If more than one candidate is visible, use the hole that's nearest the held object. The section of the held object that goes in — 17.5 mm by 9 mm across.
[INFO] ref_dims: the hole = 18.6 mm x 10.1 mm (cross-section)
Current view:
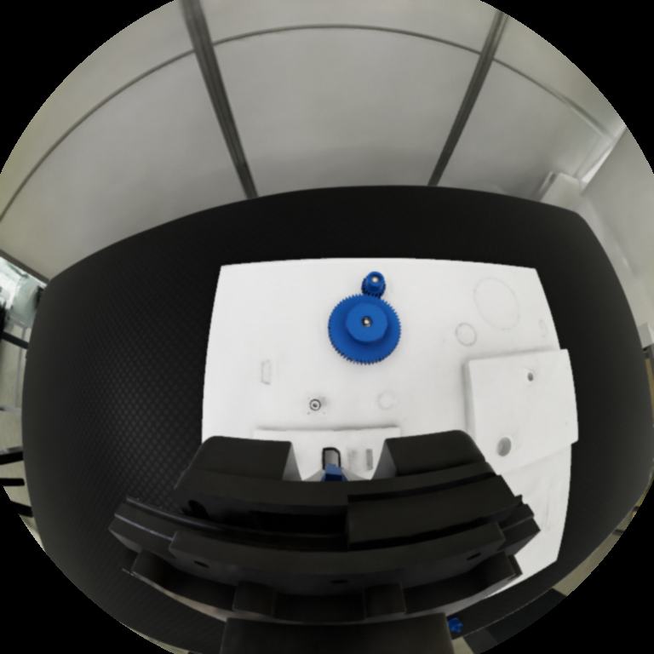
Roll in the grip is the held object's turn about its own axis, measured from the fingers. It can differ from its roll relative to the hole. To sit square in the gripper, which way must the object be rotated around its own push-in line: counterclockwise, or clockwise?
It must be rotated counterclockwise, by 8 degrees.

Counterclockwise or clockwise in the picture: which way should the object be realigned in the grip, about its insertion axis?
counterclockwise

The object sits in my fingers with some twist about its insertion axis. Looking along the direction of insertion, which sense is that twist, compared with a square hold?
Clockwise

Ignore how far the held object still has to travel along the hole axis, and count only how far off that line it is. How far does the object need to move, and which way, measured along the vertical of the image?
6.9 mm toward the top

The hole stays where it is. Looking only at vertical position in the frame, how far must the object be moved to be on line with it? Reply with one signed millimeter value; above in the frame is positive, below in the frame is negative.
+6.9 mm

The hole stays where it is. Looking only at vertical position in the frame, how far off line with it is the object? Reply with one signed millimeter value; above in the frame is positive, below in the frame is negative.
-6.9 mm

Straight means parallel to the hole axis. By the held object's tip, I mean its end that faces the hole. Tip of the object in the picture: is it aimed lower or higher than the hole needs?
higher

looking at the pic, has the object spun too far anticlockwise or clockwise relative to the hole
clockwise
